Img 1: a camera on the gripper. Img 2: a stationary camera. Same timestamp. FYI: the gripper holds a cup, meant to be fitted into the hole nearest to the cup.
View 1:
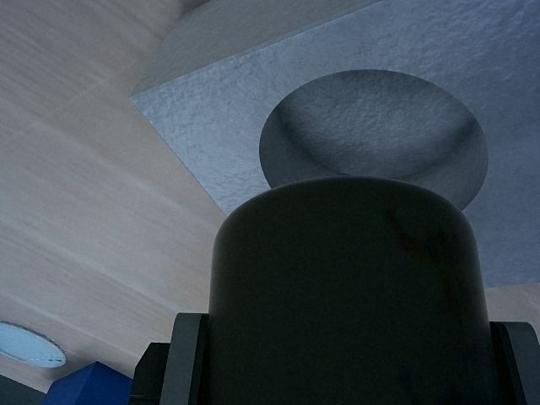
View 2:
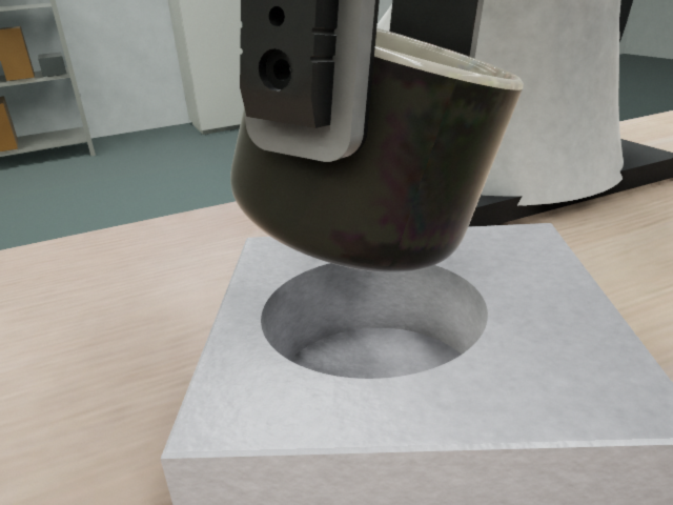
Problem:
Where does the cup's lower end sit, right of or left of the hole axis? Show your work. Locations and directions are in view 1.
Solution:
Leading end at (340, 225), hole at (368, 166)
Gap along the axis ≈ 25.9 mm
Pushed straight in, it lands at (350, 150)
Its miss has a component of 19.3 px left
Scale that way ≈ 3.82 px/mm
Offset = 19.3 / 3.82 = 5.1 mm
So: Left
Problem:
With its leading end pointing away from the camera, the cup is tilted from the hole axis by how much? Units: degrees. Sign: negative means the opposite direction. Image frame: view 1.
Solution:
-16
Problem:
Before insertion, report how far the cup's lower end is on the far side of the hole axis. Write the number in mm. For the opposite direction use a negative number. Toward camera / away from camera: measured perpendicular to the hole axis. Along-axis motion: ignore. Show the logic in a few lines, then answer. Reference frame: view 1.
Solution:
View 1: leading end at (340, 225), hole at (368, 166)
View 2: leading end at (341, 224), hole at (372, 307)
Let g be the gap along the axis, d the offset away from view 1's camera, and s the offset to the right in view 1
s ≈ -5.1 mm
In view 1 it looks 13.9 mm out along the axis: 0.68 g + 0.73 d + 0.02 s = 13.9
In view 2 it looks 20.8 mm out along the axis: 0.85 g - 0.24 d + 0.47 s = 20.8
Solving: g = 25.9 mm, d = -4.9 mm
So: -4.9
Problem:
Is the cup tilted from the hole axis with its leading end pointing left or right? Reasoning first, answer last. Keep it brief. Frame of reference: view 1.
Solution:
Leading end at (340, 225)
30 mm back along its center line: (346, 360)
If it were straight, that would be at (323, 344)
The difference has a component of 24.9 px right
At about 5.14 px/mm, that's 24.9 / 5.14 = 4.8 mm
Its back end leans asin(4.8 / 30) = 9° that way, so its leading end points left
So: Left
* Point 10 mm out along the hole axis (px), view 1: (365, 193)
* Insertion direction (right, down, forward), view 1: [0.19, -0.73, 0.66]
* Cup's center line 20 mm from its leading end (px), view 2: (363, 147)
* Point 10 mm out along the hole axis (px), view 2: (371, 275)
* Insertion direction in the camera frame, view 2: [0.07, 0.89, 0.44]
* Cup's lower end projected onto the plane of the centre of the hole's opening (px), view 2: (347, 313)
